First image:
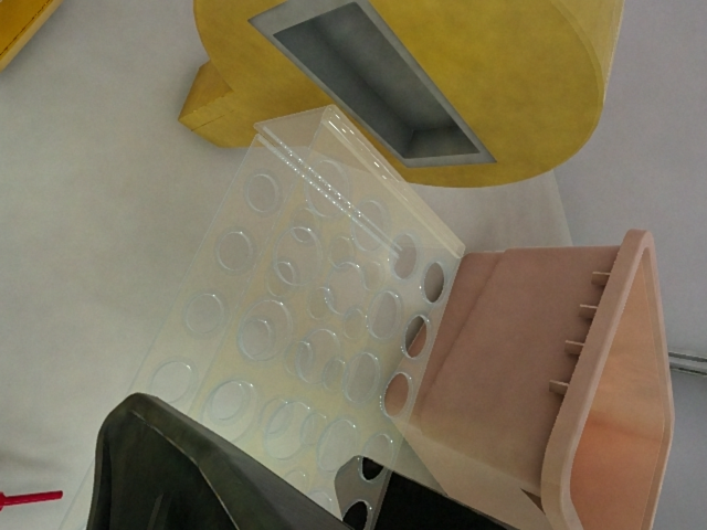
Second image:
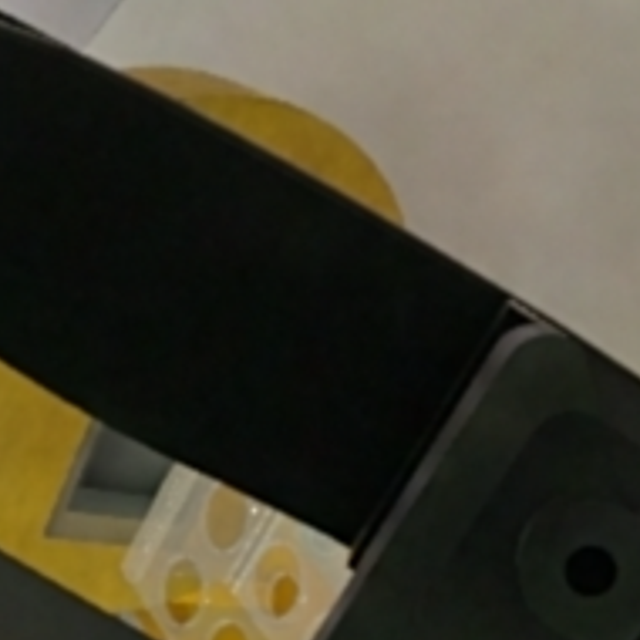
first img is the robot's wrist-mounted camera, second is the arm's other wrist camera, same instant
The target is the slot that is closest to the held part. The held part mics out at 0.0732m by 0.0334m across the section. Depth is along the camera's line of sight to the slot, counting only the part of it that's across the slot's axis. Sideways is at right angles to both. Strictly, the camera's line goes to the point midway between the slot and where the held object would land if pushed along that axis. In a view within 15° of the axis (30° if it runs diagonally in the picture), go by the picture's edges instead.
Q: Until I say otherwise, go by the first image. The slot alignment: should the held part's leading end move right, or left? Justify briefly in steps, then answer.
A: Leading end at [369, 189], slot at [385, 99]
Gap along the axis ≈ 31.6 mm
Pushed straight in, it lands at [397, 102]
Its miss has a component of 12.0 px right
Scale that way ≈ 3.04 px/mm
Offset = 12.0 / 3.04 = 3.9 mm
So: Left

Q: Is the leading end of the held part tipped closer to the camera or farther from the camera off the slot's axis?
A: Farther

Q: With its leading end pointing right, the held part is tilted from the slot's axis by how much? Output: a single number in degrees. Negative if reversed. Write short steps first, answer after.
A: Leading end at [369, 189]
50 mm back along its center line: [310, 337]
If it were straight, that would be at [320, 342]
The difference has a component of 11.7 px left
At about 3.45 px/mm, that's 11.7 / 3.45 = 3.4 mm
Its rear end leans asin(3.4 / 50) = 4° that way, so its leading end points right
So: 4

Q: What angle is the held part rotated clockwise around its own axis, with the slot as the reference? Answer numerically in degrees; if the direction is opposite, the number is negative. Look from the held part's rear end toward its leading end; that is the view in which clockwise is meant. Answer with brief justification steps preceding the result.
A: Across its leading end, its midline runs from [290, 112] to [426, 244]
Matched to the slot, that would run from [292, 112] to [425, 244]
So it's rolled about 1° counterclockwise
So: -1

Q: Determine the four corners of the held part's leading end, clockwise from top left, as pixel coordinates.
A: [254, 121], [334, 102], [467, 245], [391, 242]

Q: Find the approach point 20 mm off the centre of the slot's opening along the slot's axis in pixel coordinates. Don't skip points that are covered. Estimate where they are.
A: [368, 152]

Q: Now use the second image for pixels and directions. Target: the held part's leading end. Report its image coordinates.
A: [262, 431]

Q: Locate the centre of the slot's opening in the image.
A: [190, 378]

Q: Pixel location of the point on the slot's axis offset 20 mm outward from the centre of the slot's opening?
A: [237, 419]

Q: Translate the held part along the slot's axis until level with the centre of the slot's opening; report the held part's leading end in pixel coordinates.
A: [185, 365]

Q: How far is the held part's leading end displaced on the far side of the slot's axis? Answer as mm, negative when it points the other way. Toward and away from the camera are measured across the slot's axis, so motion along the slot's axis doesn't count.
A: -3.6

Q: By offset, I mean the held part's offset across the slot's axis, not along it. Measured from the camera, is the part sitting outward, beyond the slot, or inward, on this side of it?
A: Inward

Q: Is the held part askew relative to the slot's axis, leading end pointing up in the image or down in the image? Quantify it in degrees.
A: Up, 6°

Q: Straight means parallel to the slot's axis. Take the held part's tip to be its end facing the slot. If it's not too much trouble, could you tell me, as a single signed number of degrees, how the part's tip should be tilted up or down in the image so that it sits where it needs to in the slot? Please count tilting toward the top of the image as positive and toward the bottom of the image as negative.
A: -6°
